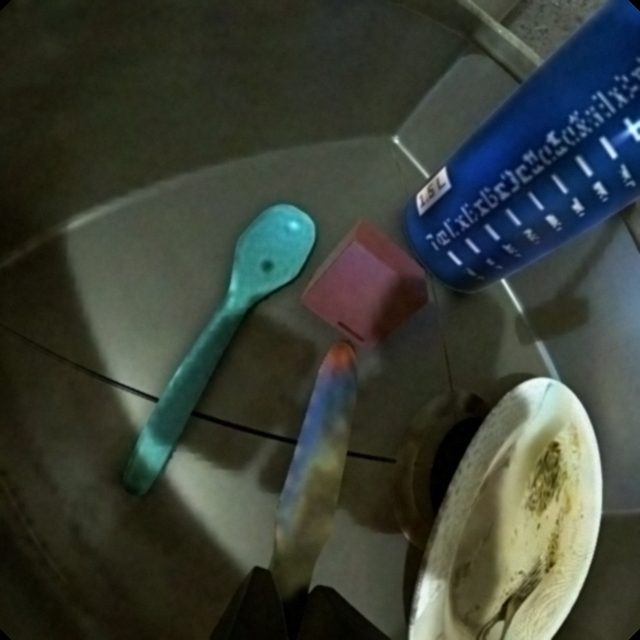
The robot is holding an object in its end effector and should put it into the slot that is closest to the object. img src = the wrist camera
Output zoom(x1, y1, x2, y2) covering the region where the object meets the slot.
zoom(270, 270, 440, 440)
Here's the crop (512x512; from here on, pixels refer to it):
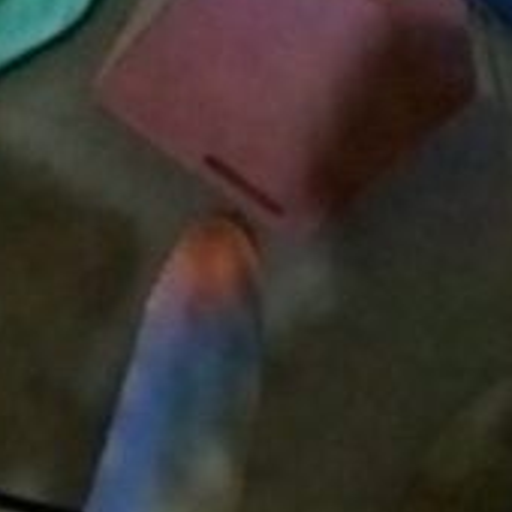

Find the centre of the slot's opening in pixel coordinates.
(244, 186)

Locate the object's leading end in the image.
(232, 223)

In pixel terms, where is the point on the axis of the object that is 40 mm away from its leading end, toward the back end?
(178, 449)

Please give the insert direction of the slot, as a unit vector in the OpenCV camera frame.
[0.23, -0.57, 0.79]

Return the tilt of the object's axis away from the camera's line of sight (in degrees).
40°

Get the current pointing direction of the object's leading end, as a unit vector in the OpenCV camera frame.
[0.21, -0.57, 0.79]

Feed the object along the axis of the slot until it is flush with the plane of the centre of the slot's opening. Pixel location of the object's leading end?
(245, 171)

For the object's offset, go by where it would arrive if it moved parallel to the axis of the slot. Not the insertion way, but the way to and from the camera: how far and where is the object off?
2.8 mm too close to the camera

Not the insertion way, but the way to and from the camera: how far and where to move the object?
2.8 mm farther from the camera

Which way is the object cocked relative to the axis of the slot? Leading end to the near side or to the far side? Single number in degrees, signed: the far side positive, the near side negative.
0
